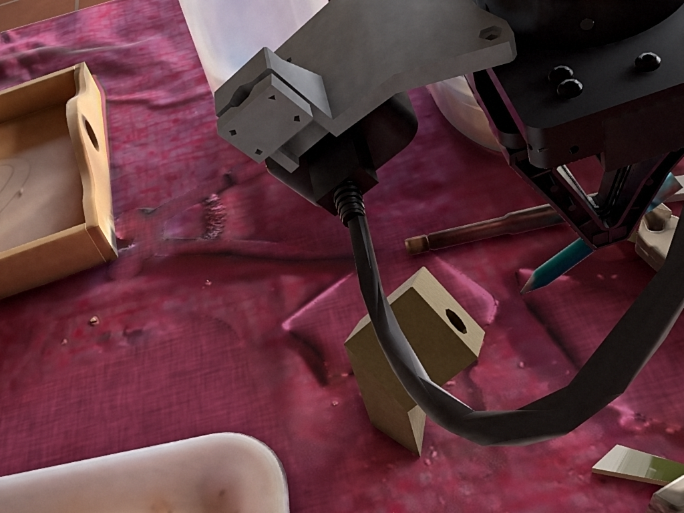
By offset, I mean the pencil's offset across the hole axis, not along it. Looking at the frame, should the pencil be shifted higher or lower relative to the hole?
Higher

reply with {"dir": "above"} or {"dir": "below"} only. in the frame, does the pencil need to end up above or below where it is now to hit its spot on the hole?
{"dir": "above"}

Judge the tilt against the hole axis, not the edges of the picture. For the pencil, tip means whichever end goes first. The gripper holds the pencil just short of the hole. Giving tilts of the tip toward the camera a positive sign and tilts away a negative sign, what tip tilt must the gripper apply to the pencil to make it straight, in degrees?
-2°

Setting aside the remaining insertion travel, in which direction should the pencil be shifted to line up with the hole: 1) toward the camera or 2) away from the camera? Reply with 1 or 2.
2

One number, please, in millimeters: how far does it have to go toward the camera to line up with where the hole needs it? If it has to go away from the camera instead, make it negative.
-3 mm

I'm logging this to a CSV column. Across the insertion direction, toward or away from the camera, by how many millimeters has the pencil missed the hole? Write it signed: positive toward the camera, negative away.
3

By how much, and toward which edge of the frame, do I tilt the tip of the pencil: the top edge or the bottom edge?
2° toward the bottom edge

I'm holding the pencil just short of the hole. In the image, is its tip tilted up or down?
Up

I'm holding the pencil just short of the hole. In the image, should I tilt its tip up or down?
Down
